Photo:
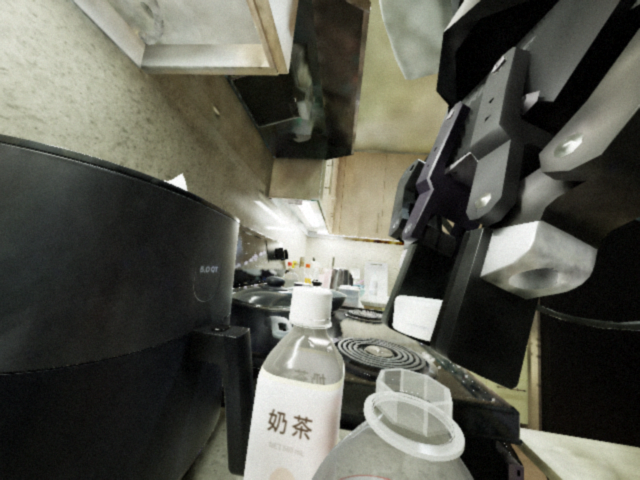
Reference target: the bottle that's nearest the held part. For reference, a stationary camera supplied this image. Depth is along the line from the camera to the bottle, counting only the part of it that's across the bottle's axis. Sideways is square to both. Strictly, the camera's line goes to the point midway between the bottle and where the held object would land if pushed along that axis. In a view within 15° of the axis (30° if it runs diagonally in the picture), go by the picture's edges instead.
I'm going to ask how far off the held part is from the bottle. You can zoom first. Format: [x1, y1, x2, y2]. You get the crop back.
[340, 230, 550, 440]
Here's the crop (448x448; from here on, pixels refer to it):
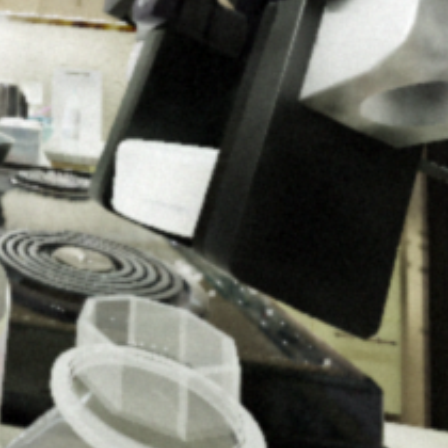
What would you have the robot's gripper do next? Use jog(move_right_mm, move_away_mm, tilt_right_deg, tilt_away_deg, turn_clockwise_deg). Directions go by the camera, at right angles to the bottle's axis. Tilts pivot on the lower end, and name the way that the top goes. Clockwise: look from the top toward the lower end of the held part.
jog(-6.2, -6.1, 0, -1, 0)
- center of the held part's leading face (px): x=204, y=224
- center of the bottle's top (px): x=155, y=328
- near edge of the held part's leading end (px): x=207, y=247
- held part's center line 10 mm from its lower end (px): x=206, y=161
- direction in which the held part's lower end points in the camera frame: [-0.11, 0.99, -0.14]
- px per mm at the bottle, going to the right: 7.4
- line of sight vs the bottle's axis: 68°
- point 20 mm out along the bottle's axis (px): x=162, y=193
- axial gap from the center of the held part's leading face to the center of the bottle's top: 15 mm
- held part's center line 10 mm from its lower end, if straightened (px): x=206, y=161
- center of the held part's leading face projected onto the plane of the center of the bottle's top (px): x=200, y=325
